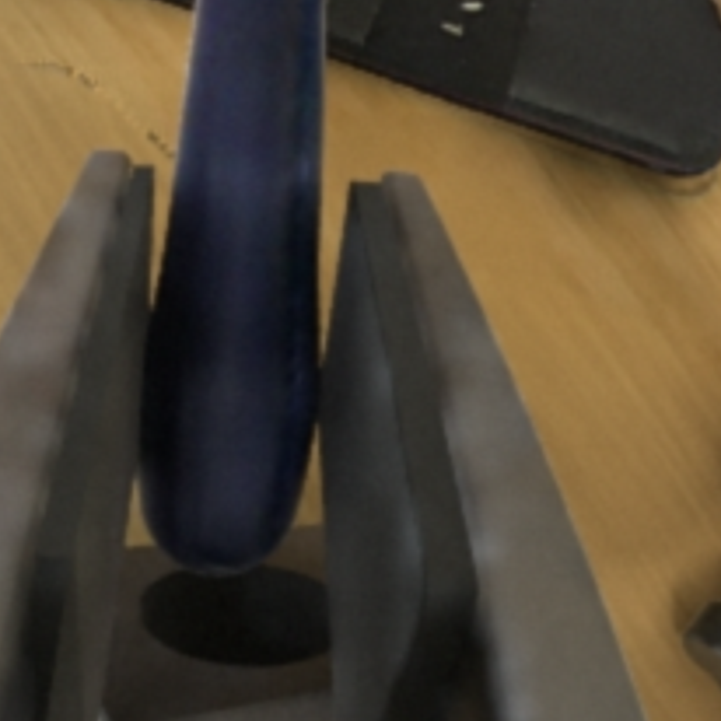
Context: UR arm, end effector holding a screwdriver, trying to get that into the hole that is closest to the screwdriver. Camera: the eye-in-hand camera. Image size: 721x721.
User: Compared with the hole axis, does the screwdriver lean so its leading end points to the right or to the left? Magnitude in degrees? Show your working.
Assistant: Leading end at [213, 556]
50 mm back along its center line: [245, 92]
If it were straight, that would be at [237, 92]
The difference has a component of 8.4 px to the right
At about 10.24 px/mm, that's 8.4 / 10.24 = 0.8 mm
Its rear end leans asin(0.8 / 50) = 1° that way, so its leading end points to the left
Answer: Left, 1 degree

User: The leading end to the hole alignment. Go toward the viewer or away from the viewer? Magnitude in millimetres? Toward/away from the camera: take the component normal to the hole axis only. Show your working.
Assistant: Leading end at [213, 556], hole at [244, 609]
Gap along the axis ≈ 2.9 mm
Pushed straight in, it lands at [212, 579]
Its miss has a component of 28.0 px away from the viewer
Scale that way ≈ 4.28 px/mm
Offset = 28.0 / 4.28 = 6.5 mm
Answer: Toward, 6.5 mm

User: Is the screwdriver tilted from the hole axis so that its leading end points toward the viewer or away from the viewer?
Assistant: Away

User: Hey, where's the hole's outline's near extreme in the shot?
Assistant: [242, 666]

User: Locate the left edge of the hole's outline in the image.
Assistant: [137, 602]

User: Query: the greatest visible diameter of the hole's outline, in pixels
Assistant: 215 px

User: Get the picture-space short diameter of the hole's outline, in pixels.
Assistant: 103 px

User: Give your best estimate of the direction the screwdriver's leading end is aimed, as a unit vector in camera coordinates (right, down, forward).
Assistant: [-0.05, 0.96, 0.28]

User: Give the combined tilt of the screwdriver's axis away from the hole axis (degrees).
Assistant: 5 degrees
